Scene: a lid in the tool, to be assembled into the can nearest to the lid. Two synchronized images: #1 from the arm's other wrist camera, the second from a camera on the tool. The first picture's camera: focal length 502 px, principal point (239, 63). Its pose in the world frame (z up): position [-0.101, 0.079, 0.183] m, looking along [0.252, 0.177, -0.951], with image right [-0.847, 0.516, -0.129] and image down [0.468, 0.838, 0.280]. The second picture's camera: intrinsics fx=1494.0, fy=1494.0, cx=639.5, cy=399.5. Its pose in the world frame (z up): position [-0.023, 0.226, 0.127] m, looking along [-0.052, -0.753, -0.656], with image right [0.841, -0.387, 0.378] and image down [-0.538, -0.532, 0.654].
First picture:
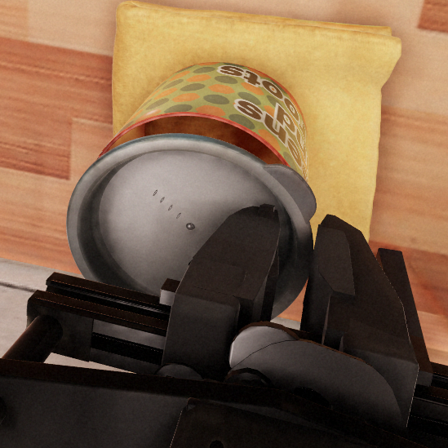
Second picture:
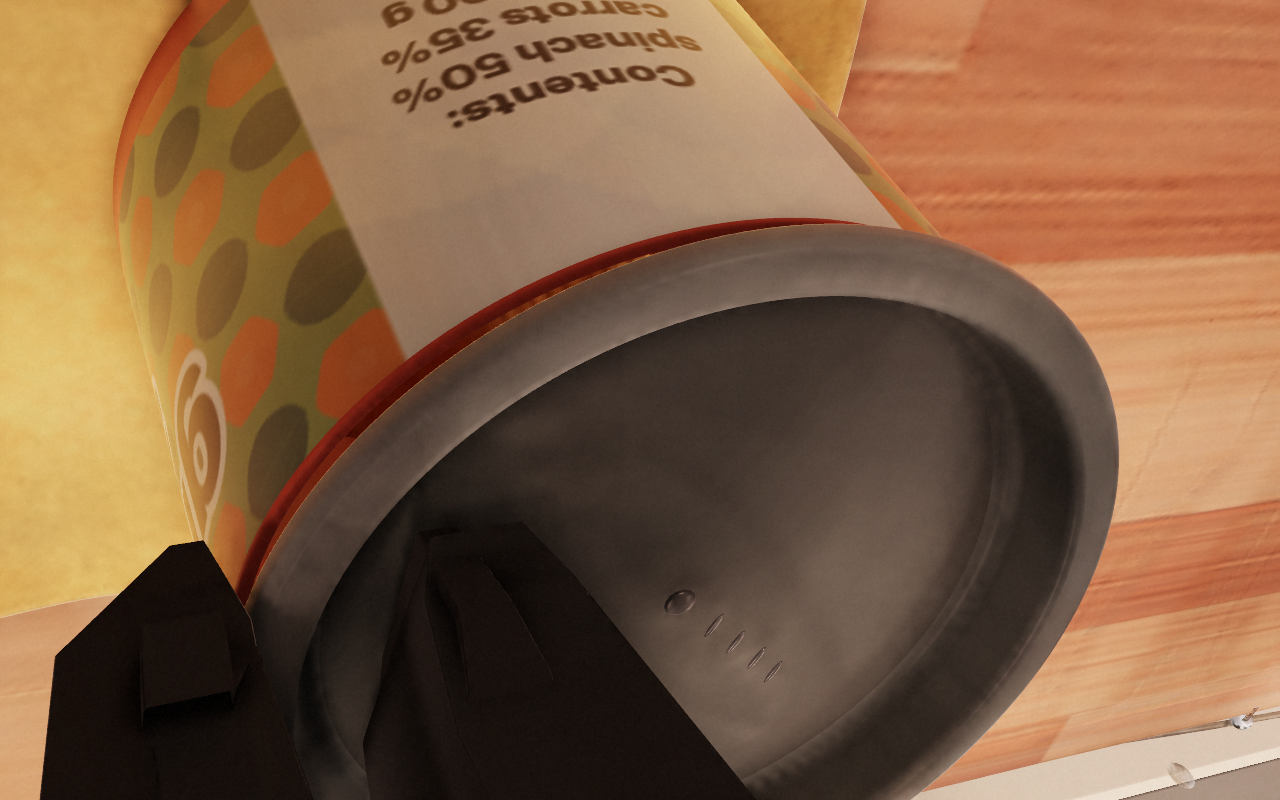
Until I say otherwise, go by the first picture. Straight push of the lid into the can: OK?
Not yet. Swing the lid's tail end 3.0° left and 4.7° towards the camera, pivoting on its leading end. Shift the lid 0.002 m towards the camera. Then slide it straight in.
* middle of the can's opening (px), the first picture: (194, 217)
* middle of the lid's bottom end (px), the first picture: (191, 229)
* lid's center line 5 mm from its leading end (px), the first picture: (188, 242)
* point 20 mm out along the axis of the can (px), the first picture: (176, 264)
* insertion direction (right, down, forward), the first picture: [0.13, -0.28, 0.95]
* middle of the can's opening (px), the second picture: (657, 569)
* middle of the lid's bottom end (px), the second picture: (676, 586)
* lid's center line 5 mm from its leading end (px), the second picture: (703, 633)
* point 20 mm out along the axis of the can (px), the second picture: (773, 788)
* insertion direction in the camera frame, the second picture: [-0.38, -0.65, 0.66]
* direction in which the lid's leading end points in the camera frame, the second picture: [-0.37, -0.58, 0.72]
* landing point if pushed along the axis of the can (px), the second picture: (659, 554)
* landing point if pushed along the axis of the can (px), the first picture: (194, 222)

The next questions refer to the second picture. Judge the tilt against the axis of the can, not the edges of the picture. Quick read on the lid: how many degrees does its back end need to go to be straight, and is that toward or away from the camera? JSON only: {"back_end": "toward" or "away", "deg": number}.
{"back_end": "away", "deg": 5.5}
